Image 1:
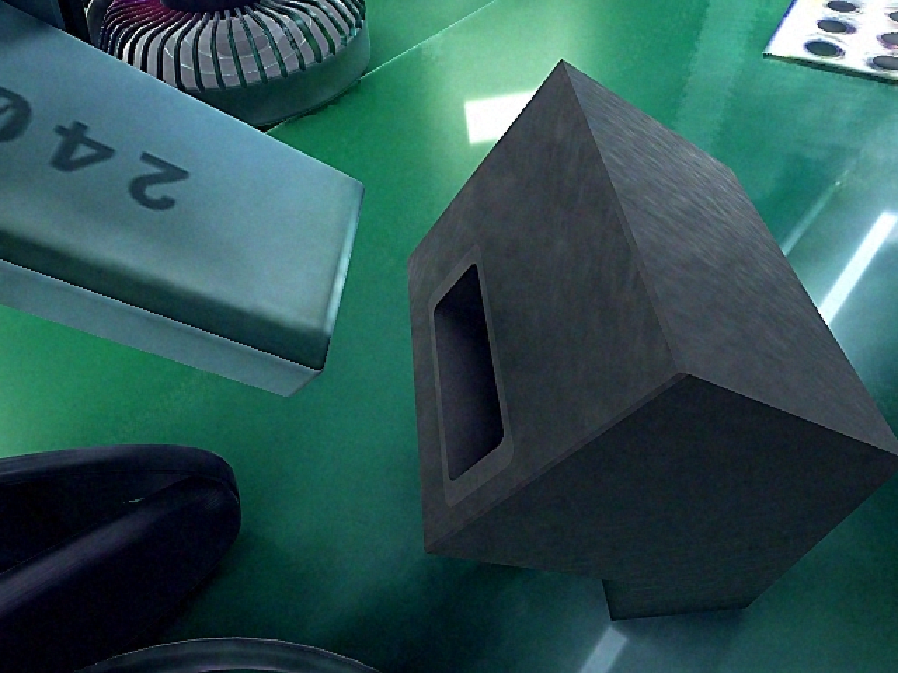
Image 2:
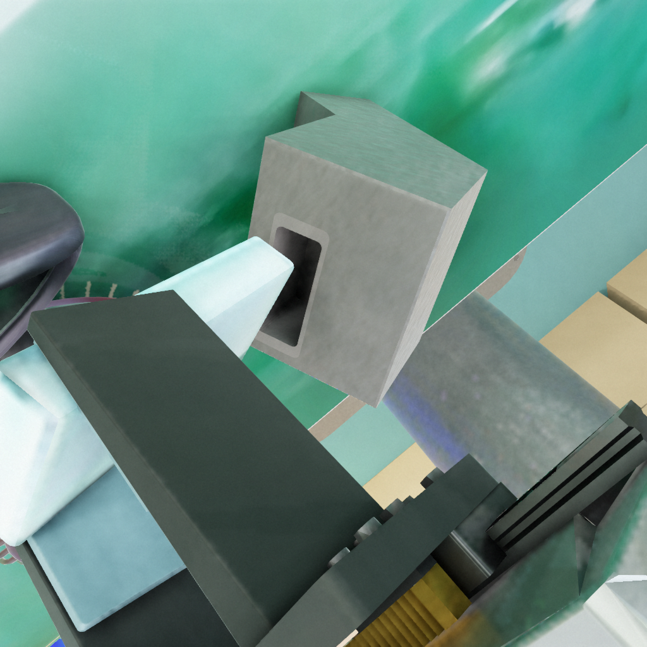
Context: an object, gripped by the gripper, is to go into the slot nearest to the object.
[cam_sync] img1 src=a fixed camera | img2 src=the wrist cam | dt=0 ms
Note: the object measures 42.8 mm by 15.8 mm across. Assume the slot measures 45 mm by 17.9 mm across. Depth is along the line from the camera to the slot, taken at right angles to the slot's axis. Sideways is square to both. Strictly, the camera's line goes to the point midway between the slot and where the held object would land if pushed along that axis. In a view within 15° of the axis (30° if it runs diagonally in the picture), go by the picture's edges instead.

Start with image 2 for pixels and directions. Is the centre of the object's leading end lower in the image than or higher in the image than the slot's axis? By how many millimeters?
Higher, 4.7 mm
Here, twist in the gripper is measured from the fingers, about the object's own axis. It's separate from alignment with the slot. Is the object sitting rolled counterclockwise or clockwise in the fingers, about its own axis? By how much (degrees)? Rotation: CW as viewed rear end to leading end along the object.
Clockwise, 1 deg
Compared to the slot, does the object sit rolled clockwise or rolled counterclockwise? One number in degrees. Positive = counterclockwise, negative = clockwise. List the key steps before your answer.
Across its leading end, its midline runs from (229, 286) to (268, 315)
Matched to the slot, that would run from (227, 291) to (270, 311)
So it's rolled about 14° clockwise
Answer: -14
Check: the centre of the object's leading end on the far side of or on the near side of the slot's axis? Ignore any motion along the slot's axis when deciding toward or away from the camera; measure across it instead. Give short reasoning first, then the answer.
Image 2: leading end at (248, 301), slot at (287, 289)
Image 1: leading end at (333, 288), slot at (463, 364)
Let g be the gap along the axis, d the offset away from image 2's camera, and s the offset downward in image 2
s ≈ -4.7 mm
In image 2 it looks 11.8 mm out along the axis: 0.6 g + 0.8 d + 0.02 s = 11.8
In image 1 it looks 28.2 mm out along the axis: 0.87 g - 0.08 d - 0.49 s = 28.2
Solving: g = 29.1 mm, d = -7.0 mm
Answer: Near side
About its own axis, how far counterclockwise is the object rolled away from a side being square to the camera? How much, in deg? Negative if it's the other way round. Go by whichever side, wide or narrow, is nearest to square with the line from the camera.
23
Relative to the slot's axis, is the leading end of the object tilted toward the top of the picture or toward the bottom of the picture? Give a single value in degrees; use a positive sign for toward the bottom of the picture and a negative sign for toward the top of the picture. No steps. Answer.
1
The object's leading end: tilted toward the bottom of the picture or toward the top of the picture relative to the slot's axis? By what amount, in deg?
Down, 1 deg
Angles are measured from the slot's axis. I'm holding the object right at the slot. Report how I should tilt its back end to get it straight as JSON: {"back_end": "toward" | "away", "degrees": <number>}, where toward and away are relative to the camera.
{"back_end": "away", "degrees": 4}
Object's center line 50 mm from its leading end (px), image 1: (41, 166)
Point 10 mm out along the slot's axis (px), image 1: (421, 351)
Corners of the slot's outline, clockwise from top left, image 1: (475, 259), (505, 440), (449, 484), (433, 308)
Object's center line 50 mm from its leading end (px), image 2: (144, 371)
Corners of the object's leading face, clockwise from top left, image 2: (256, 232), (298, 263), (241, 362), (205, 333)
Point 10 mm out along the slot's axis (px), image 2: (273, 300)
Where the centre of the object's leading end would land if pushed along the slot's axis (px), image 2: (292, 269)
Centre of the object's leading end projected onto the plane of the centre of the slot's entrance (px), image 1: (459, 332)
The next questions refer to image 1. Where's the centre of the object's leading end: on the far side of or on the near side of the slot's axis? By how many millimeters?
Far side, 6.0 mm
